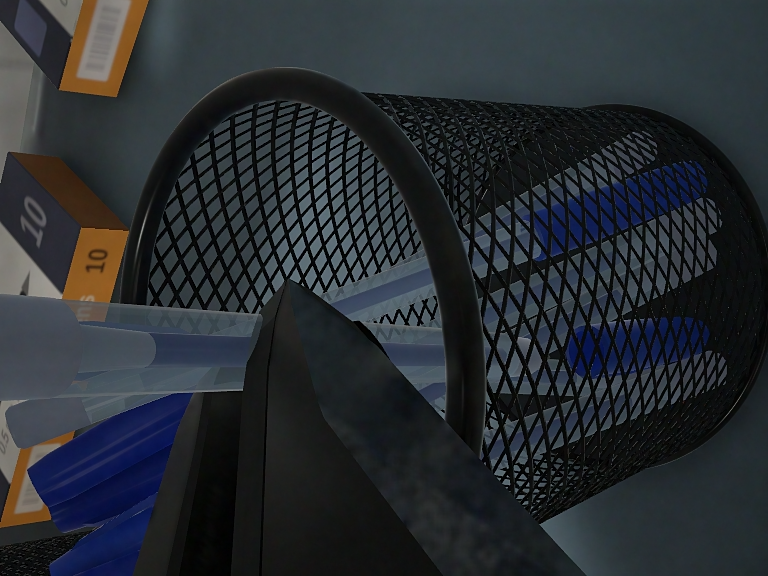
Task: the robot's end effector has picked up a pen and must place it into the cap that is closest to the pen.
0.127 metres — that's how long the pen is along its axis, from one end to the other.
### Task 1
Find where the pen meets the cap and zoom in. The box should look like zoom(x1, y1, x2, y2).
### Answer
zoom(380, 210, 630, 460)
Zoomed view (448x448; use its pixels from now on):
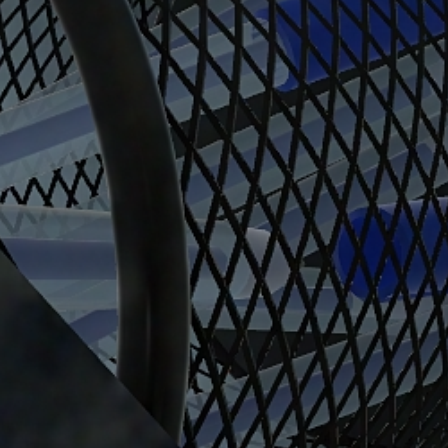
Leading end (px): [302, 263]
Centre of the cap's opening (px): [369, 253]
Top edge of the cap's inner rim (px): [363, 215]
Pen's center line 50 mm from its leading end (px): [89, 259]
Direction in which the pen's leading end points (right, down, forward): [0.48, 0.07, 0.88]
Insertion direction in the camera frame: [0.73, -0.04, 0.69]
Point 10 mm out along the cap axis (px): [310, 262]
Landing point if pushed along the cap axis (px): [318, 261]
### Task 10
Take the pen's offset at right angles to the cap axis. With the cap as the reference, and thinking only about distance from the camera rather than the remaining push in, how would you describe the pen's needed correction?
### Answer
Closer to the camera
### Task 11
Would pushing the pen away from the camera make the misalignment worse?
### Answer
Yes
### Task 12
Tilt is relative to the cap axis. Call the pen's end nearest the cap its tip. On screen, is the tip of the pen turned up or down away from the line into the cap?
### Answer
down
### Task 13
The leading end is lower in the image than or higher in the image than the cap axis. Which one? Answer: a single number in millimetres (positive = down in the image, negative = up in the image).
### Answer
0
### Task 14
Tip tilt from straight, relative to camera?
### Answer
18.7° away from the camera.
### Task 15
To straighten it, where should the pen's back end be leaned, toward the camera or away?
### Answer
It should be leaned away from the camera.
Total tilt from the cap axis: 18.9°
